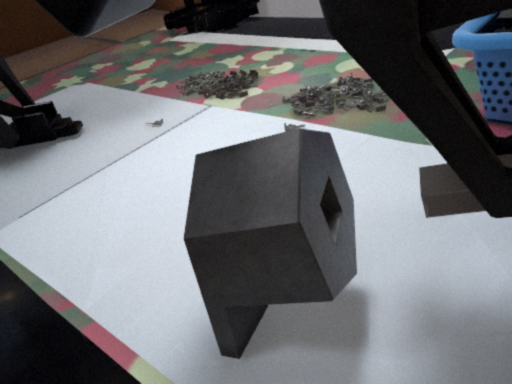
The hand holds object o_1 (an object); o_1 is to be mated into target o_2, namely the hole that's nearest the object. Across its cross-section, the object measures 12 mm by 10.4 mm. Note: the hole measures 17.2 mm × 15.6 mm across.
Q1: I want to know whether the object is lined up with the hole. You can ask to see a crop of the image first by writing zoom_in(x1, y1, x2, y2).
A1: zoom_in(280, 140, 480, 340)
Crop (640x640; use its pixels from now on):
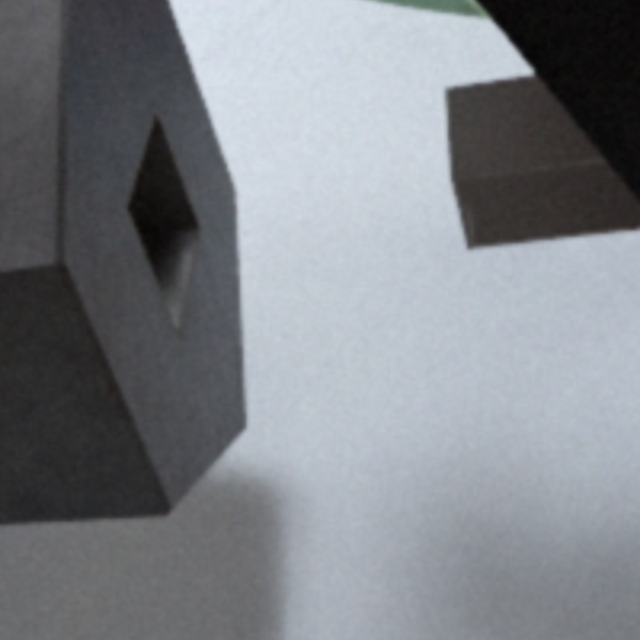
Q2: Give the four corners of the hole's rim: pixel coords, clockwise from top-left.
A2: x=156, y=112, x=199, y=228, x=176, y=330, x=127, y=207
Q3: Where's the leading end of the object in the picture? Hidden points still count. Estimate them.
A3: x=455, y=168
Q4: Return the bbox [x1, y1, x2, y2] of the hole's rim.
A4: [127, 112, 199, 330]
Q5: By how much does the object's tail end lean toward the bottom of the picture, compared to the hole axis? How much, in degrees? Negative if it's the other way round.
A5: 1
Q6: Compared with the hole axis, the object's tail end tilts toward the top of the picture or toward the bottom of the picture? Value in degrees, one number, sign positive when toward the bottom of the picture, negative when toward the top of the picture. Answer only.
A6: 1
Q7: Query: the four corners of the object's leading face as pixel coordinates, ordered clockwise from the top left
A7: x=443, y=87, x=461, y=159, x=467, y=249, x=448, y=177
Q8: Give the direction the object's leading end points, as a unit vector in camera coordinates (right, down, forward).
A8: [-0.89, 0.14, 0.44]
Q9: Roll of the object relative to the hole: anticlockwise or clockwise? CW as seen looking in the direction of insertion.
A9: Anticlockwise
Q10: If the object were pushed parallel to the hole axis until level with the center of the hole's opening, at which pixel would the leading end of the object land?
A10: x=178, y=211
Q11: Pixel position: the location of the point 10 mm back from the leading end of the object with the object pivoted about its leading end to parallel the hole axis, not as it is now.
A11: x=567, y=150
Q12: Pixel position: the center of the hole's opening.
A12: x=166, y=219
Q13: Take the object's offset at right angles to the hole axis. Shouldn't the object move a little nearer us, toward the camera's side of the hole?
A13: Yes
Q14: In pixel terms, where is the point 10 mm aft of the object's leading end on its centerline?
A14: x=568, y=152
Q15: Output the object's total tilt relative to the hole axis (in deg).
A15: 2
